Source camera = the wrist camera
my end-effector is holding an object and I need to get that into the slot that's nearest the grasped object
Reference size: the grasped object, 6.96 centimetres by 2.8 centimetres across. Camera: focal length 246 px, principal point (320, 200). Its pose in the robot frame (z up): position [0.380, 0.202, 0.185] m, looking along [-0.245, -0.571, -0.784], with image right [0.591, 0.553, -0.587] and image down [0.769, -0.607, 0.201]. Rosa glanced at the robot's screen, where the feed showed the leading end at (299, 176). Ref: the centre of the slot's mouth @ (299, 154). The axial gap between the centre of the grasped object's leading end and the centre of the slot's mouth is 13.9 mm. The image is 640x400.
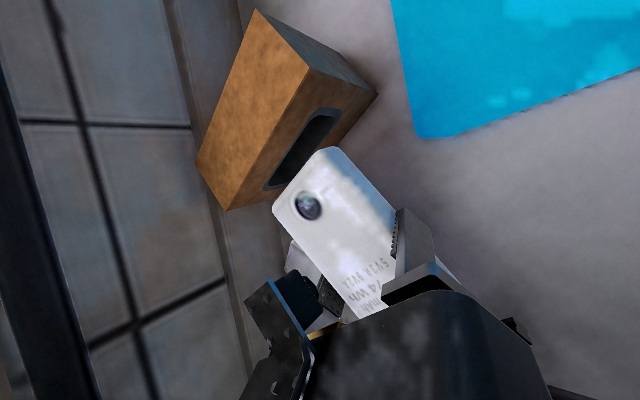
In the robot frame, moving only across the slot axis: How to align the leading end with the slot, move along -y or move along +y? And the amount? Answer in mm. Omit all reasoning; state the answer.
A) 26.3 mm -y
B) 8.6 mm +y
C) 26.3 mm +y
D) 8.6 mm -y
B
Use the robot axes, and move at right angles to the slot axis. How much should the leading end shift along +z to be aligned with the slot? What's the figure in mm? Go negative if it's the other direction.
-6.3
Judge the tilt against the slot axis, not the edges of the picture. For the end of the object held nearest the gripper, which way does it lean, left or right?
right
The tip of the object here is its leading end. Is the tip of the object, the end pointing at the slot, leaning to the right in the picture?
No
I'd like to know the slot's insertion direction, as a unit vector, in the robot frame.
[-1.00, 0.00, 0.00]
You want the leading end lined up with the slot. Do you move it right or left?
right
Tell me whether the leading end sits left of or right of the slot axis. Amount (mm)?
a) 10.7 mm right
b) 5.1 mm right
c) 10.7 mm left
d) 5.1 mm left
c
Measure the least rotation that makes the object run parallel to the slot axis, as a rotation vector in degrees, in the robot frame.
[0, -8, 2]
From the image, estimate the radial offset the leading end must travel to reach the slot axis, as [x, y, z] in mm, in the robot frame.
[0.0, 8.6, -6.3]
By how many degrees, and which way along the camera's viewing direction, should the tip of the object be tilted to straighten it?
8° away from the camera
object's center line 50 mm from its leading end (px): (344, 230)
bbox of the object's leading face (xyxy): [269, 144, 332, 206]
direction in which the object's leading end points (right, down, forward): [-0.65, -0.76, 0.11]
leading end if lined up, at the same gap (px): (310, 167)
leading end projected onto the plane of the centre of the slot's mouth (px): (288, 162)
